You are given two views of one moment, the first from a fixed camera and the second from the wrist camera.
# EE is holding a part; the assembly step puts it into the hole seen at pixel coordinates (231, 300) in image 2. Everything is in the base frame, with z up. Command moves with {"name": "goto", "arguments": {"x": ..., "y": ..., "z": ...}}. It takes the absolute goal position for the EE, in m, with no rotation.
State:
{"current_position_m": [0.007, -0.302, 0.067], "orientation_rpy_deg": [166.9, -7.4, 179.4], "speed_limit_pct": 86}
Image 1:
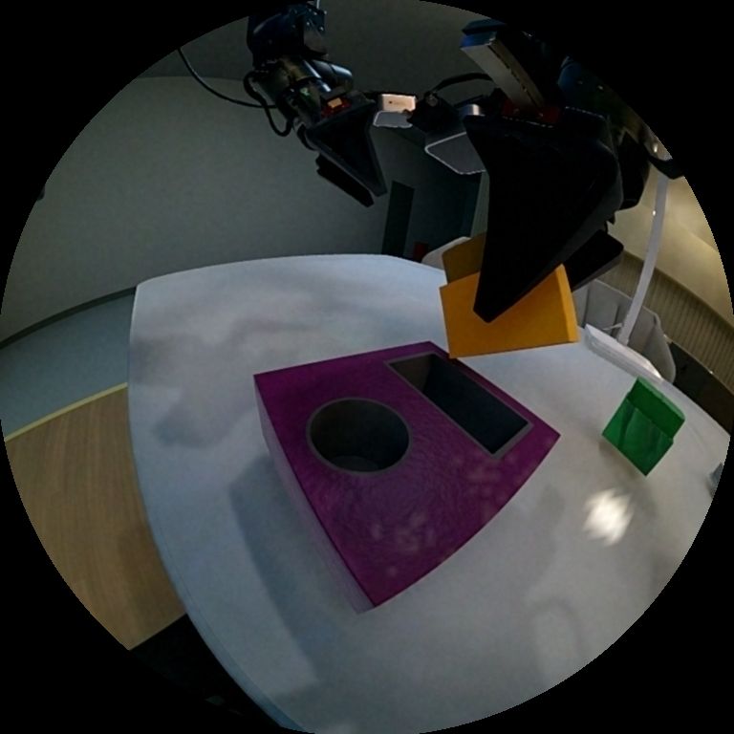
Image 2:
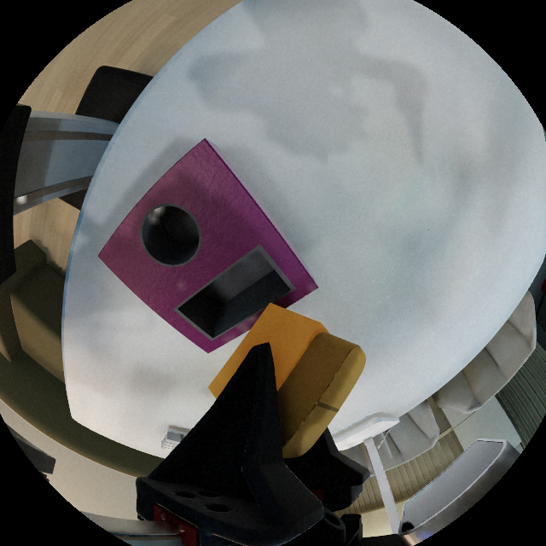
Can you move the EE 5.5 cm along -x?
{"name": "goto", "arguments": {"x": -0.048, "y": -0.302, "z": 0.067}}

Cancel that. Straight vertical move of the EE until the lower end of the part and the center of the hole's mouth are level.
{"name": "goto", "arguments": {"x": 0.007, "y": -0.302, "z": 0.046}}
